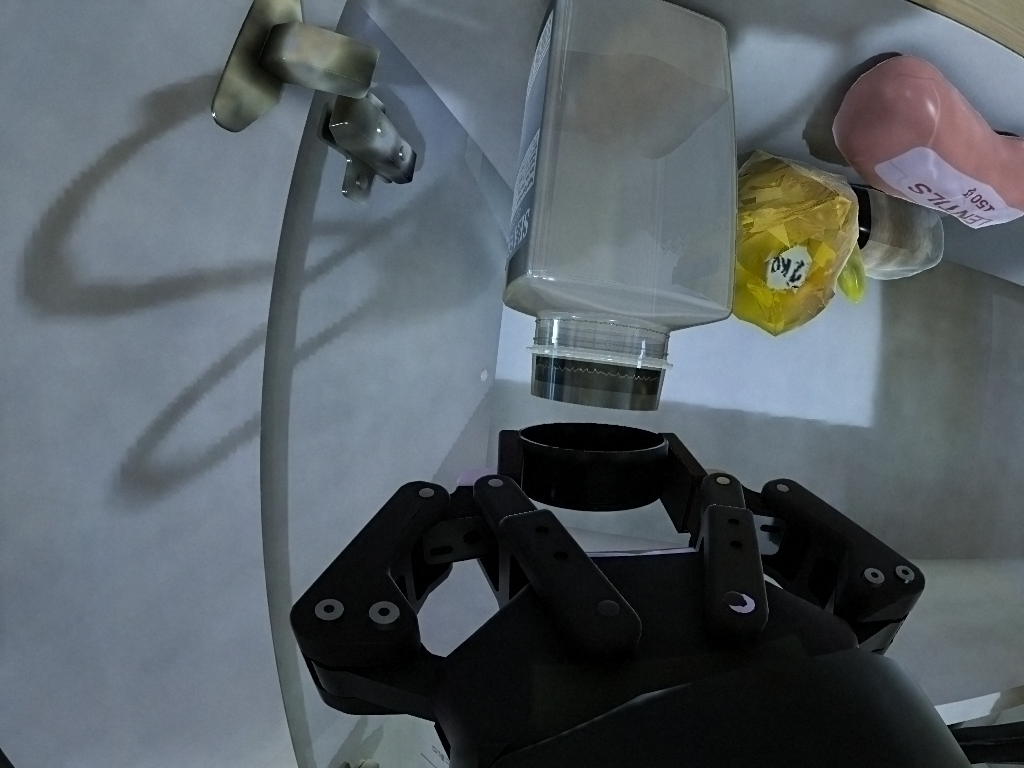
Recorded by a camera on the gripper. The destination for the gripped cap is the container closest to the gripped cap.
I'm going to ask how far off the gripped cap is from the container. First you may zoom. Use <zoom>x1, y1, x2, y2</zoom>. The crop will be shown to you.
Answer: <zoom>480, 330, 730, 580</zoom>
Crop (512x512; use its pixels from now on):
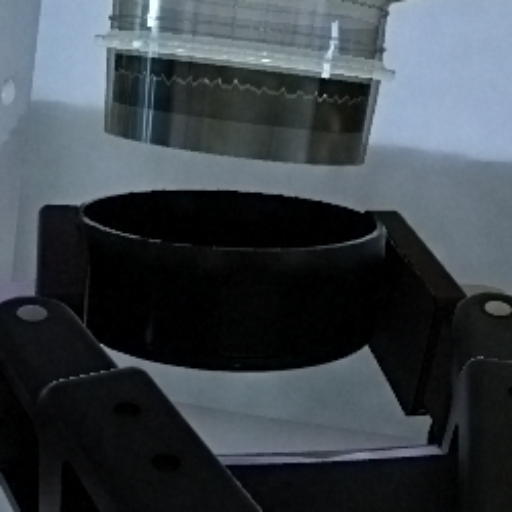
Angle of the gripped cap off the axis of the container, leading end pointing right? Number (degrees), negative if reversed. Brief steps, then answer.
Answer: Leading end at (230, 215)
10 mm back along its center line: (226, 270)
If it were straight, that would be at (222, 270)
The difference has a component of 4.2 px right
At about 5.64 px/mm, that's 4.2 / 5.64 = 0.7 mm
Its back end leans asin(0.7 / 10) = 4° that way, so its leading end points left
Final answer: -4
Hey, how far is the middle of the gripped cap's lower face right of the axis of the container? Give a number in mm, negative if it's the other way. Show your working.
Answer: Leading end at (230, 215), container at (234, 145)
Gap along the axis ≈ 11.3 mm
Pushed straight on, it lands at (238, 151)
Its miss has a component of 5.2 px right
Scale that way ≈ 5.56 px/mm
Offset = 5.2 / 5.56 = 0.9 mm
Final answer: 0.9
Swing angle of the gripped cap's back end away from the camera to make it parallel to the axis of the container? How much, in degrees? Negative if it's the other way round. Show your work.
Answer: Leading end at (230, 215)
10 mm back along its center line: (226, 270)
If it were straight, that would be at (222, 270)
The difference has a component of 0.4 px away from the camera
At about 1.2 px/mm, that's 0.4 / 1.2 = 0.3 mm
Its back end leans asin(0.3 / 10) = 2° that way, so its leading end points toward the camera
Final answer: -2
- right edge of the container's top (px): (364, 161)
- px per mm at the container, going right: 5.4
